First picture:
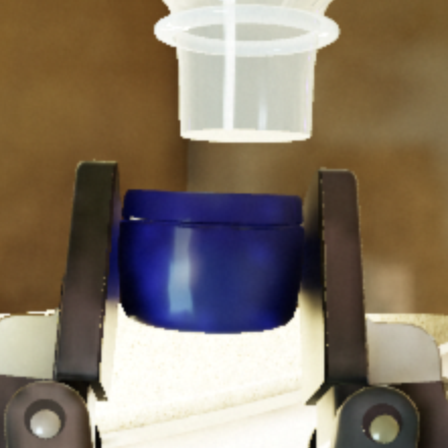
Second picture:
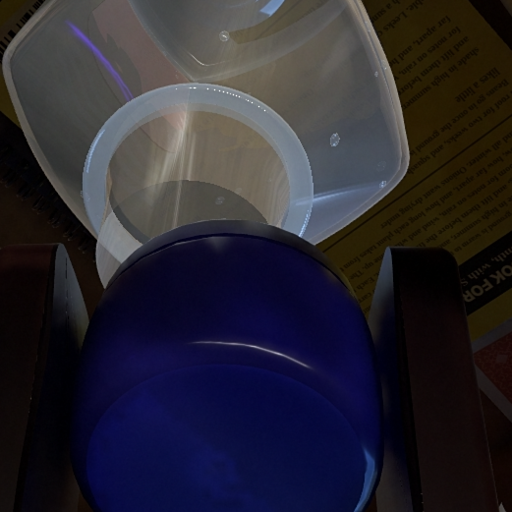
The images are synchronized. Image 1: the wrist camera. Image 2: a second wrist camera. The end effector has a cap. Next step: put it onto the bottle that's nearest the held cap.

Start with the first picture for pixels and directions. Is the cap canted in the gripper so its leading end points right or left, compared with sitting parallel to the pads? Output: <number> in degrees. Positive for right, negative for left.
0

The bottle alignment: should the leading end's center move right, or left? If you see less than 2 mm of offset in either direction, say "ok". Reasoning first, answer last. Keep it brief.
Leading end at (213, 193), bottle at (245, 136)
Gap along the axis ≈ 10.1 mm
Pushed straight on, it lands at (214, 134)
Its miss has a component of 30.4 px left
Scale that way ≈ 5.76 px/mm
Offset = 30.4 / 5.76 = 5.3 mm
So: right

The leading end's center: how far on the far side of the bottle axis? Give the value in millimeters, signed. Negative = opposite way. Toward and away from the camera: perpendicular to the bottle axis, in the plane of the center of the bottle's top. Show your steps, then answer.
The first picture: leading end at (213, 193), bottle at (245, 136)
The second picture: leading end at (229, 330), bottle at (187, 263)
Let g be the gap along the axis, d the offset away from the first picture's camera, and s the offset to the right in the first picture
s ≈ -5.3 mm
In the first picture it looks 9.7 mm out along the axis: 1.0 g + 0.1 d = 9.7
In the second picture it looks 6.9 mm out along the axis: 0.54 g - 0.82 d + 0.18 s = 6.9
Solving: g = 10.0 mm, d = -3.0 mm
So: -3.0

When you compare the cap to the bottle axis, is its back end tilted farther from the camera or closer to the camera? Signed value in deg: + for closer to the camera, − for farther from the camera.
-1
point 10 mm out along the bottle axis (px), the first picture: (244, 193)
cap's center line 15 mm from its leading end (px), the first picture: (209, 280)
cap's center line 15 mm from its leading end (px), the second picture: (226, 421)
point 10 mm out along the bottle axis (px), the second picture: (180, 310)
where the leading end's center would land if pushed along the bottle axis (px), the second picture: (231, 281)

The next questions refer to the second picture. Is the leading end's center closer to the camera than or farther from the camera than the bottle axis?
farther

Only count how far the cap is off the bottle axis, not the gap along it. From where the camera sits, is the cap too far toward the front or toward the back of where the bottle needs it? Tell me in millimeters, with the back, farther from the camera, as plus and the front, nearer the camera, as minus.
+2.1 mm
